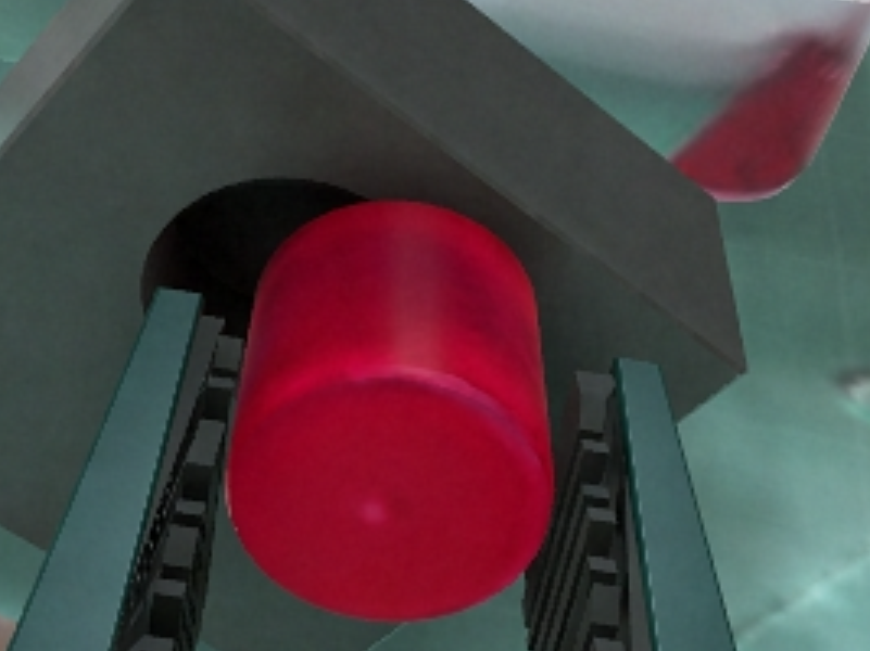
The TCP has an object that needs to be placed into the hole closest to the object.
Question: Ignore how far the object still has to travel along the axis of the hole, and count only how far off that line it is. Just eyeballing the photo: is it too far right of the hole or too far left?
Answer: It's too far right.
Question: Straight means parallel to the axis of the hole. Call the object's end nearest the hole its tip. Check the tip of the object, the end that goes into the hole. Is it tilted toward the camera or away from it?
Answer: Away from it
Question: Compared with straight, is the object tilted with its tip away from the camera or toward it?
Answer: It's tilted with its tip away from the camera.
